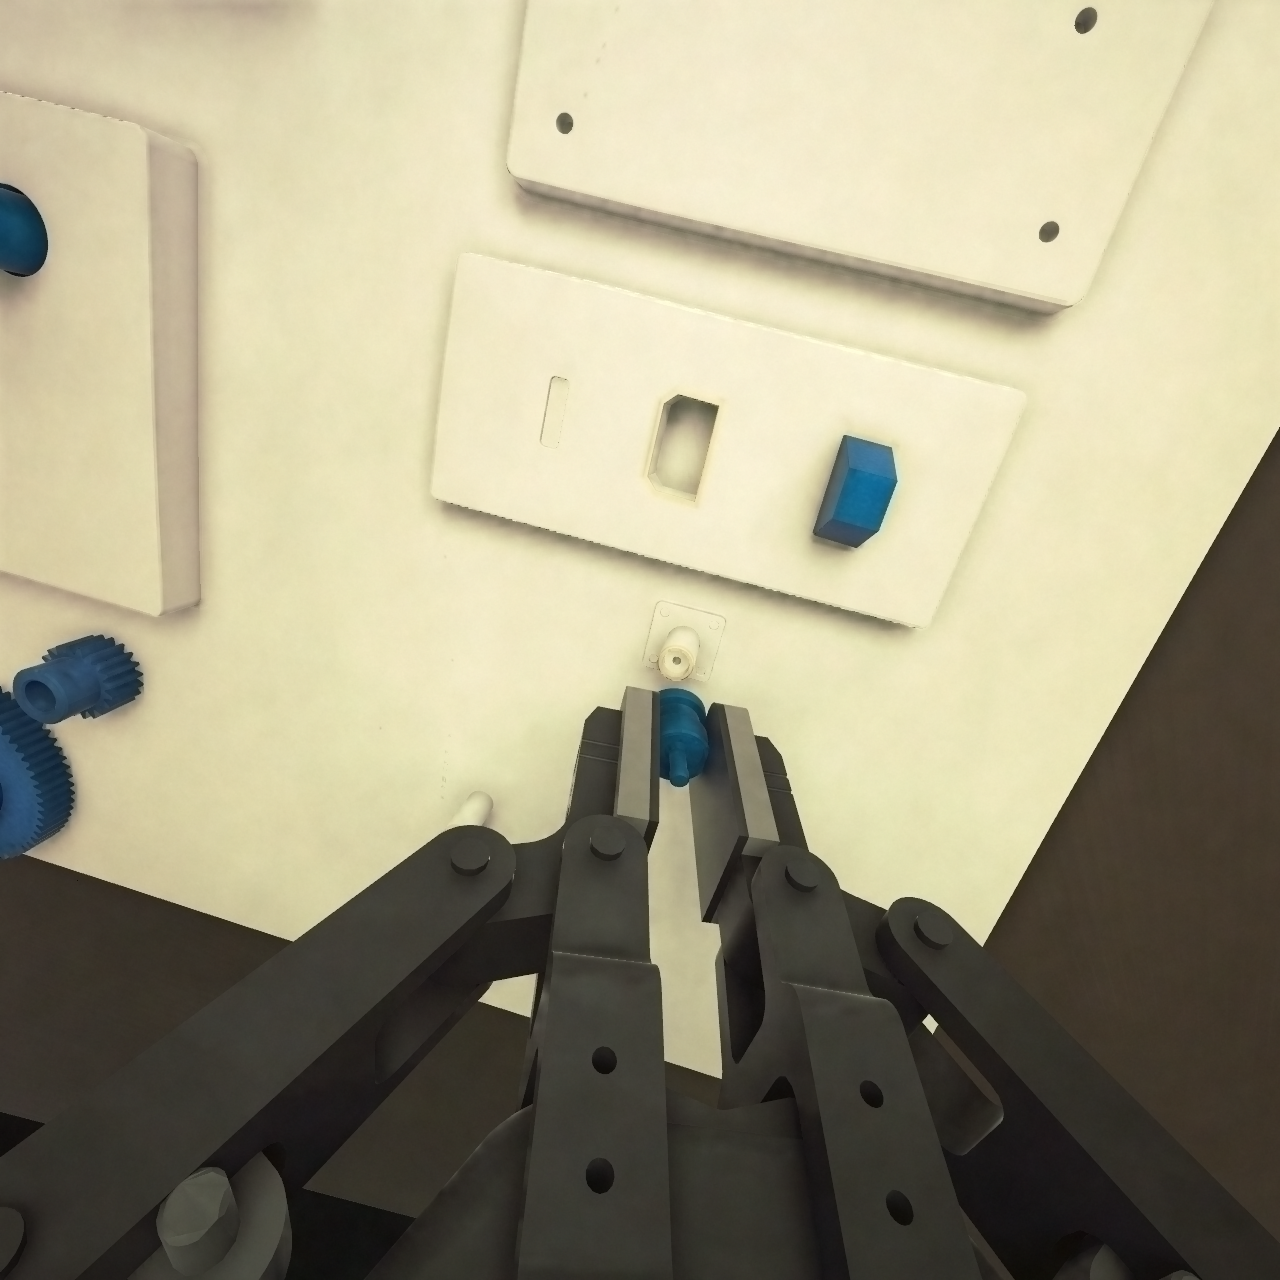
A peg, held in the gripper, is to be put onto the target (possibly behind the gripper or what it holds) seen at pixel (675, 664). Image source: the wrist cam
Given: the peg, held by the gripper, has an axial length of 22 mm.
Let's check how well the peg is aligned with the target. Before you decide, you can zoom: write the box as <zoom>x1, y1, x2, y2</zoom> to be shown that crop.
<zoom>540, 600, 790, 850</zoom>
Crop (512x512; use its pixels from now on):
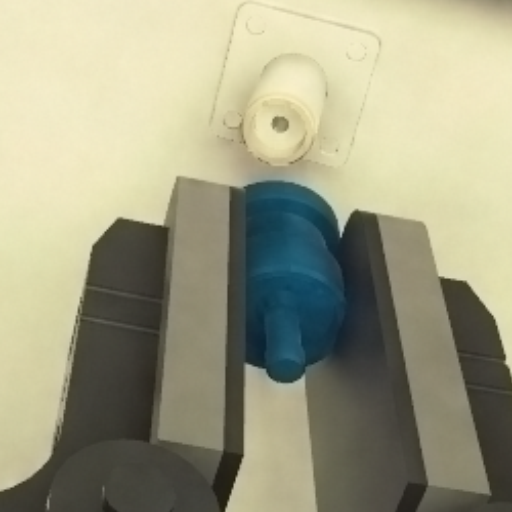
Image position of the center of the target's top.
(278, 131)
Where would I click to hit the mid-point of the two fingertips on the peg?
(278, 313)
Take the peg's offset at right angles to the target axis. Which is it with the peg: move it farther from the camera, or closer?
Move it closer to the camera, 9 mm.
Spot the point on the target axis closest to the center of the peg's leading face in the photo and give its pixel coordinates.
(274, 146)
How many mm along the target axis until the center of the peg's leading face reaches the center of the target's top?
4 mm
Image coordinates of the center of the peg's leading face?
(273, 229)
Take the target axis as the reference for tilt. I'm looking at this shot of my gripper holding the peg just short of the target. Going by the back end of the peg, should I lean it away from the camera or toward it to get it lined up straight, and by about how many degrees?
Toward the camera, 10°
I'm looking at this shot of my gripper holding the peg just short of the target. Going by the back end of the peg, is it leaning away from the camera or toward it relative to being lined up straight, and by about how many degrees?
Away from the camera, 10°
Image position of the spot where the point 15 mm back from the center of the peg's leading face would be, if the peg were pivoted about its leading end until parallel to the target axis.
(257, 296)
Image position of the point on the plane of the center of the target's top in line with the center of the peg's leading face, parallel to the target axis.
(277, 212)
